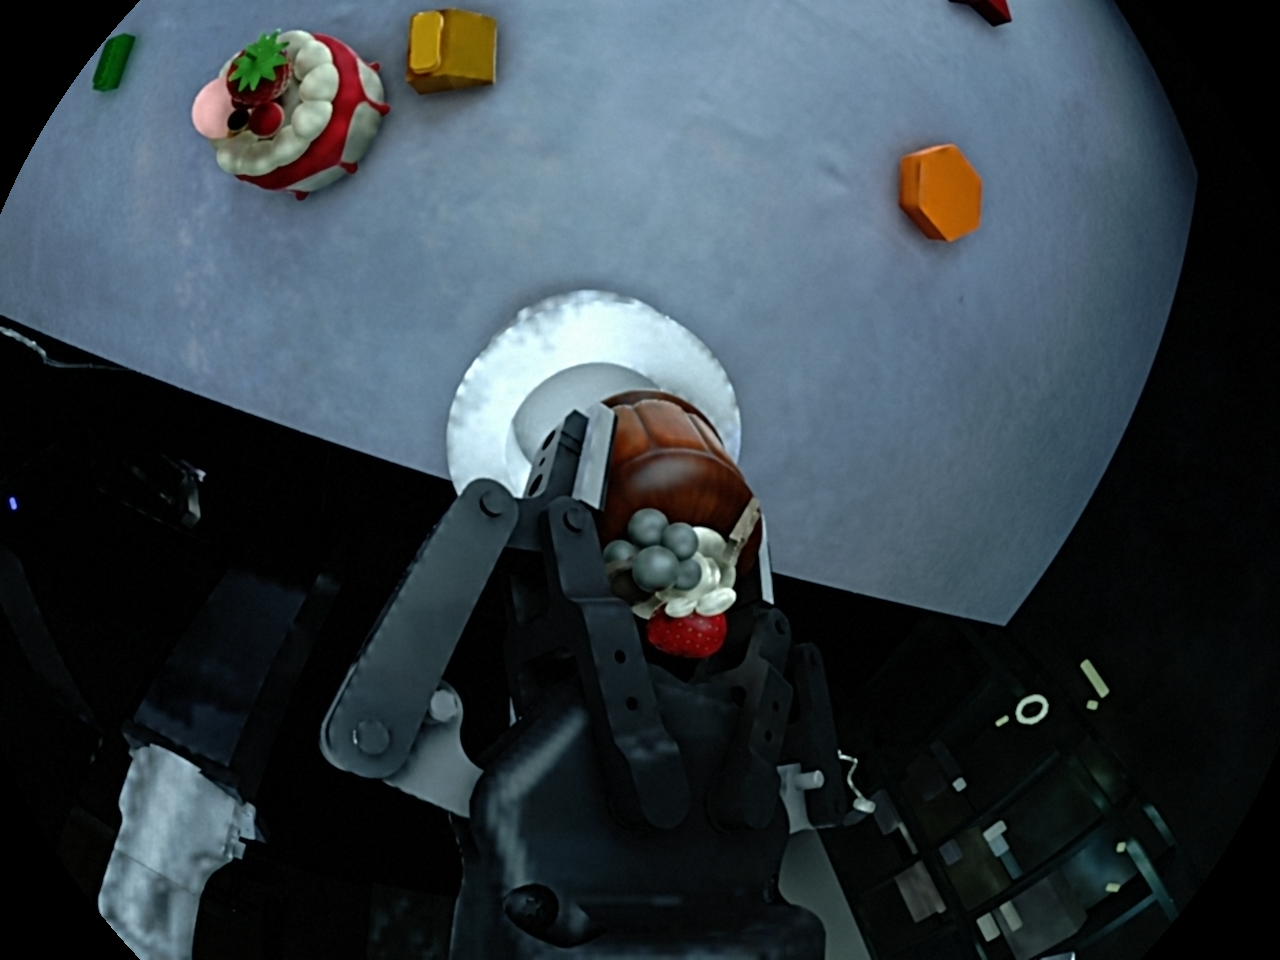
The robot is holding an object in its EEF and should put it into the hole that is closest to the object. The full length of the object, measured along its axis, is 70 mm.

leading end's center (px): [640, 478]
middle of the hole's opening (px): [597, 454]
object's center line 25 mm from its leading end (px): [658, 512]
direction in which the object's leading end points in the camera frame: [-0.22, -0.41, 0.89]
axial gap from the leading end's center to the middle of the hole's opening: 7.9 mm
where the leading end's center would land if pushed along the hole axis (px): [636, 468]

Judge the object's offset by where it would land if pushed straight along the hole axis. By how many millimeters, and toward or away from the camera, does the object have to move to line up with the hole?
9.6 mm toward the camera.

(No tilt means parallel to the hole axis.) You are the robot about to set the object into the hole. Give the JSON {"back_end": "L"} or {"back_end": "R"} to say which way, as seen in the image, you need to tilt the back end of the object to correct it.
{"back_end": "L"}

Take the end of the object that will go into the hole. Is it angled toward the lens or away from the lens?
Away from the lens

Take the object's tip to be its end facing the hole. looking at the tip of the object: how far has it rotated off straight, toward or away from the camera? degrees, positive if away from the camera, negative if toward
+2°
